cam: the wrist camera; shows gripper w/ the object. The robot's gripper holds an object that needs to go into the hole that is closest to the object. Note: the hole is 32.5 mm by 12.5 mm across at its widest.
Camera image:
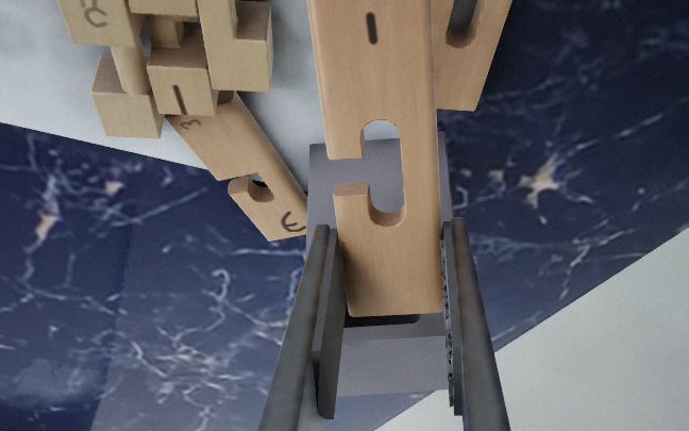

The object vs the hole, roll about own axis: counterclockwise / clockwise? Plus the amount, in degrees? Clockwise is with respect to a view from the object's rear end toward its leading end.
1 deg clockwise

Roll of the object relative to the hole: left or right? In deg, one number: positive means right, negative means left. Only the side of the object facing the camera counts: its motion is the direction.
-1

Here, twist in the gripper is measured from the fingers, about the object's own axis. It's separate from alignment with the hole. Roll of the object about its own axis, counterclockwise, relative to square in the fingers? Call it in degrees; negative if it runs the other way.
0

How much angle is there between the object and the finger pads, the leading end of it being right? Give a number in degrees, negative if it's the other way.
0

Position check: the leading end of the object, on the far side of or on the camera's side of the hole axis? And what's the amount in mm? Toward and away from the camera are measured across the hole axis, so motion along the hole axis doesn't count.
17.2 mm to the camera's side

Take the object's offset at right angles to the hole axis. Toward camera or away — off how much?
17.2 mm toward the camera.

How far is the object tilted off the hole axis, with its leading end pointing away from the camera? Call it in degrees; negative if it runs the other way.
-28

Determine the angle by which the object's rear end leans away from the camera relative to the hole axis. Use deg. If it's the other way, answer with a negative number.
28
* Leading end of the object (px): [396, 307]
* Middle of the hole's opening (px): [375, 309]
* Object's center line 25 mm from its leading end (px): [390, 234]
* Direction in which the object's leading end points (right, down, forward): [0.07, 0.86, 0.51]
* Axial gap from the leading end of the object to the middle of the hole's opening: 32.1 mm
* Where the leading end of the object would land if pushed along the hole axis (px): [403, 350]
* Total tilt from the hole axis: 28 deg
